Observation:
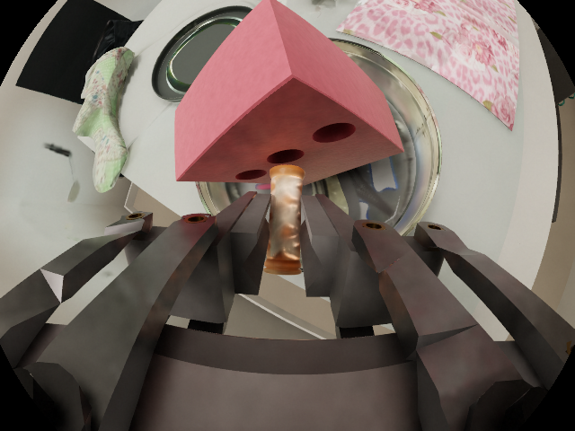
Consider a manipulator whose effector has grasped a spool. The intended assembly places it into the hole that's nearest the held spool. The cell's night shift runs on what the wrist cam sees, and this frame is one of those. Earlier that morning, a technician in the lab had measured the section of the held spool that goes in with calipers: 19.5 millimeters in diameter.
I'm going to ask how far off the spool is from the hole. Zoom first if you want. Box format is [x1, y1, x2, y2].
[210, 110, 400, 300]
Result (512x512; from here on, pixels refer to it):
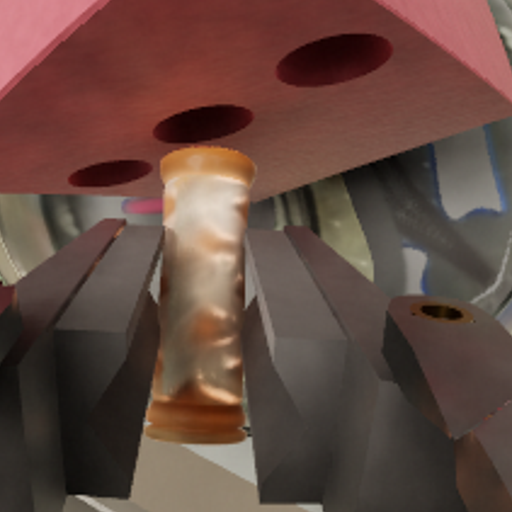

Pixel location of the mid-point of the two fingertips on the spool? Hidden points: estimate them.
[202, 282]

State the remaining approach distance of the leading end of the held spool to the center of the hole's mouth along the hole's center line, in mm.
6.0 mm

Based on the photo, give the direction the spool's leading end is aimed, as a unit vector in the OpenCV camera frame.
[0.05, -0.99, 0.15]

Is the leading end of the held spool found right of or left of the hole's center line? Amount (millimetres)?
0.4 mm left

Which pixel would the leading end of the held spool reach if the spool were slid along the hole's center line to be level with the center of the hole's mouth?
[203, 136]

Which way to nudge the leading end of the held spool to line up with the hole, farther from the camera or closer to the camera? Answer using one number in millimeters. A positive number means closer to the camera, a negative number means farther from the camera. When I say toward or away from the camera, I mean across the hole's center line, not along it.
6.5

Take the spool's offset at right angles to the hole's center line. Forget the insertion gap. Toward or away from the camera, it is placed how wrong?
Too far away from the camera

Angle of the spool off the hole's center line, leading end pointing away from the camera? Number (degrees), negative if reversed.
5

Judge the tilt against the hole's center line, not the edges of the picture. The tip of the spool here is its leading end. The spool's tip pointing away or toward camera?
away

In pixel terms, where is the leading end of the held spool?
[208, 163]

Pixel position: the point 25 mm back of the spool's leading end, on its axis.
[202, 283]

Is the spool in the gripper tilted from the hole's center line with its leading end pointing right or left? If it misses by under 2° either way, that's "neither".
Right

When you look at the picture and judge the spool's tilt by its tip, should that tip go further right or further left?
The tip should go further left.
